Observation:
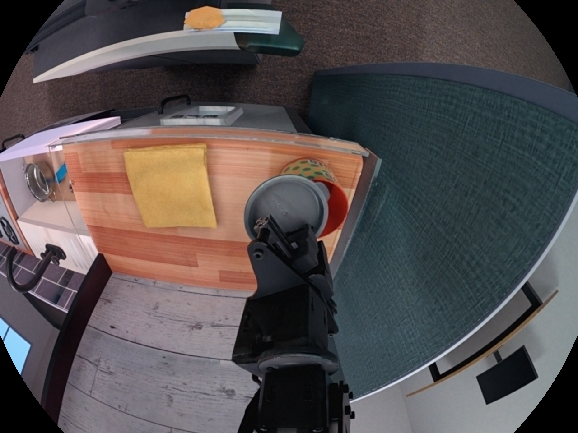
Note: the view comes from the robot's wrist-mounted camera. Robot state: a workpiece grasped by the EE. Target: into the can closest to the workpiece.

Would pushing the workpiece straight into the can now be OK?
Not yet. Swing the workpiece's tail end 11.4° left and 8.5° away from the camera, pivoting on its leading end. Move the workpiece 22.7 mm right and 13.7 mm away from the camera. Then push it straight in.
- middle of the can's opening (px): [313, 212]
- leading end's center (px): [285, 214]
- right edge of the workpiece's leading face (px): [319, 204]
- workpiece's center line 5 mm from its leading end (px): [287, 216]
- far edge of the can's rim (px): [317, 238]
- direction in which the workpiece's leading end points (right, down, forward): [-0.23, -0.40, 0.89]
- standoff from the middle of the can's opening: 14.6 mm
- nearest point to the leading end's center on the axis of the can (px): [316, 221]
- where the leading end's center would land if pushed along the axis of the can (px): [284, 204]
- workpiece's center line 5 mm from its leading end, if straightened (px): [286, 217]
